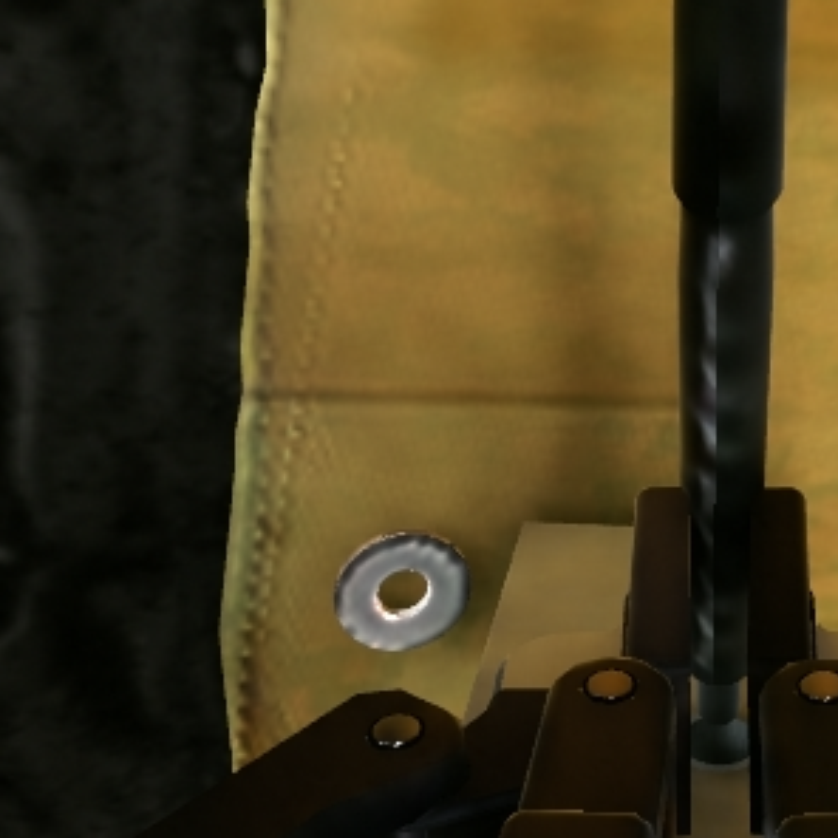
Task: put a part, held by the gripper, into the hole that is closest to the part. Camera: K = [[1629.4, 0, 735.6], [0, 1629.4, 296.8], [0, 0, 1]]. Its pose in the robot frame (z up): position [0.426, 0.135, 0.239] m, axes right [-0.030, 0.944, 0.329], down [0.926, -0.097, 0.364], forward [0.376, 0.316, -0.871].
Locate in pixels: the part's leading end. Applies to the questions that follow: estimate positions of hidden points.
[718, 706]
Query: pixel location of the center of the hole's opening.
[719, 740]
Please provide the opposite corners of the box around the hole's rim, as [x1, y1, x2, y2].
[680, 716, 757, 765]
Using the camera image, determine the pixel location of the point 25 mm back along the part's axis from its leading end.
[720, 600]
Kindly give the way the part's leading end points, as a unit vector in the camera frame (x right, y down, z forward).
[-0.02, 0.72, 0.70]
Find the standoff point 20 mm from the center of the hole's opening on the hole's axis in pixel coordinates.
[723, 615]
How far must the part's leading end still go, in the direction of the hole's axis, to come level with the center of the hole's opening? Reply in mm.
2 mm
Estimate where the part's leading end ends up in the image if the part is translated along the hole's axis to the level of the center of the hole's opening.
[718, 721]
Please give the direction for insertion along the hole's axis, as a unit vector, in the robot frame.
[1.00, 0.00, 0.00]
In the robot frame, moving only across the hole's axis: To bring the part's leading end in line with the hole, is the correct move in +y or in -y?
-y
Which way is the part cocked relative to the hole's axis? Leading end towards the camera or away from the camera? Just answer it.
Away
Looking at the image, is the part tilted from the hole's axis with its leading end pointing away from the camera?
Yes
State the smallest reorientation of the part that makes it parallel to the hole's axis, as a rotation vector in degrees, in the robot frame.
[0, -21, -8]
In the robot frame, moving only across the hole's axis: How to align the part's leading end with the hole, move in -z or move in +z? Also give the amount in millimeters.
4 mm +z
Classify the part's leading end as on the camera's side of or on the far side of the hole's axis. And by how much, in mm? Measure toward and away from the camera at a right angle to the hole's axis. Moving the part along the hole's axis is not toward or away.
4 mm to the far side
